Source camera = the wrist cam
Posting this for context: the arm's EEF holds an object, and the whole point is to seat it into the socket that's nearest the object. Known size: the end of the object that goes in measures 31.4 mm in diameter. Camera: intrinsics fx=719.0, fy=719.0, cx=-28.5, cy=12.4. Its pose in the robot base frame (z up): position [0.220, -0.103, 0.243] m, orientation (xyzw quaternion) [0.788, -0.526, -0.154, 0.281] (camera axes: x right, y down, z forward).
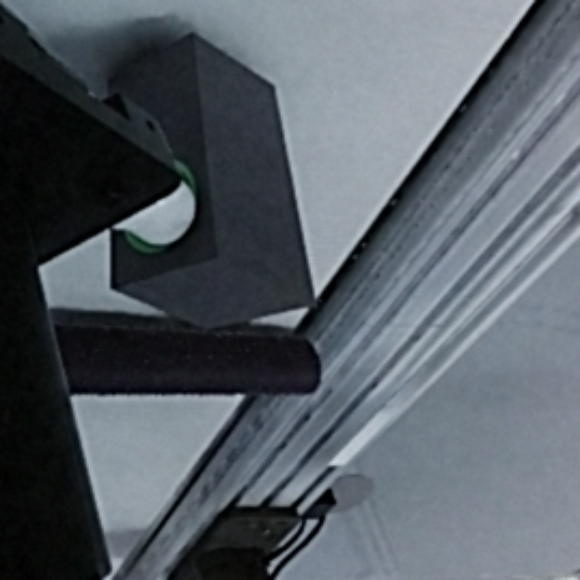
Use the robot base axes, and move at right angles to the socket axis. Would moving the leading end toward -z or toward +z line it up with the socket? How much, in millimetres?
-z, 8.0 mm

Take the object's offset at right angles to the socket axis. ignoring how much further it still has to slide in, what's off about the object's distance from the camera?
it's too close

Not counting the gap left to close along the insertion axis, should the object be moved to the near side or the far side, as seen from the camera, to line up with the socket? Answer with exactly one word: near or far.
far

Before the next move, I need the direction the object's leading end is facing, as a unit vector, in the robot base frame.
[-0.40, -0.92, -0.01]

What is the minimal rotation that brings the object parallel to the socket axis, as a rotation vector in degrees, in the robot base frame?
[-1, 0, 10]

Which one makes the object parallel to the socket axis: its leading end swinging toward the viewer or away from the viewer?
toward

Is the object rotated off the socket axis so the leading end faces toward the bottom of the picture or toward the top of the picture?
down

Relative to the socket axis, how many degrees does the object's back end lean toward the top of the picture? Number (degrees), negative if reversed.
+7

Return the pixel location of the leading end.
[165, 212]

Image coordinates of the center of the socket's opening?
[157, 204]

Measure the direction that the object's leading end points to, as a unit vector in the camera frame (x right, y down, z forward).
[0.68, 0.55, 0.48]

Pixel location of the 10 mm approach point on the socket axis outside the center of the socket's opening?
[138, 195]

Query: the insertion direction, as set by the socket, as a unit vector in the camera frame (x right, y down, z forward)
[0.80, 0.45, 0.40]

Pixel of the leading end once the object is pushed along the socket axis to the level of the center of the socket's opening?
[172, 215]
